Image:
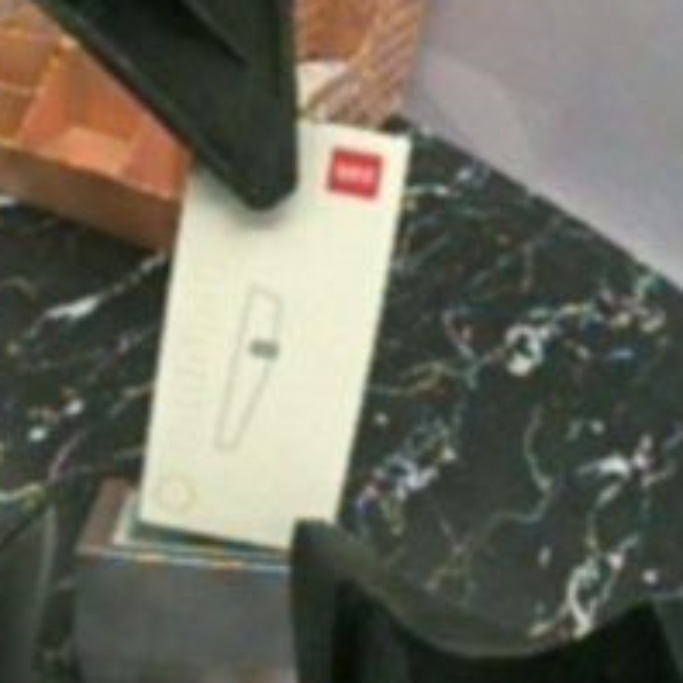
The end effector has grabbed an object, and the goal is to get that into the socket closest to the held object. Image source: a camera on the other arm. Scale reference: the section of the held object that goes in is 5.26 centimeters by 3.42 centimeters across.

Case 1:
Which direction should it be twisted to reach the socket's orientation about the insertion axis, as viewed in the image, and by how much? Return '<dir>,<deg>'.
counterclockwise,8

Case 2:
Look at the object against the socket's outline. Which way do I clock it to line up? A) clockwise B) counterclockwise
B

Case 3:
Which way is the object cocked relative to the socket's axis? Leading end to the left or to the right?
Left

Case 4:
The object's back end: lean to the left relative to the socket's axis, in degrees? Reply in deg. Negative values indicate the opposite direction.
-3

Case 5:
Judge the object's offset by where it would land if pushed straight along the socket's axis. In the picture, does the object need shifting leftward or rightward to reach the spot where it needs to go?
It needs shifting leftward.

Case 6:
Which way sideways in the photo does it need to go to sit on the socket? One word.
left

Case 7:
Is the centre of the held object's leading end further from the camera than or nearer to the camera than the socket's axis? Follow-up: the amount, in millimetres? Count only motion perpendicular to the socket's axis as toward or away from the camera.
Hard to tell from this view: probably between 8 mm nearer and 3 mm further. A closer look or another angle would help.

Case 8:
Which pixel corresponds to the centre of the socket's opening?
(223, 524)

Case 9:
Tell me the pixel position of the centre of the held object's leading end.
(236, 516)

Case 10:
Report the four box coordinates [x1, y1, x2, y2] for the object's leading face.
[136, 479, 325, 558]

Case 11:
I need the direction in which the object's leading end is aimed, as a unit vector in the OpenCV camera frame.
[-0.16, 0.95, 0.25]

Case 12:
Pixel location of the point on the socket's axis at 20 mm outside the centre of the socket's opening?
(230, 462)

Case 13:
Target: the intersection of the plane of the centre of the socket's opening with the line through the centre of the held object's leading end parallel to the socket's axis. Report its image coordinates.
(234, 533)
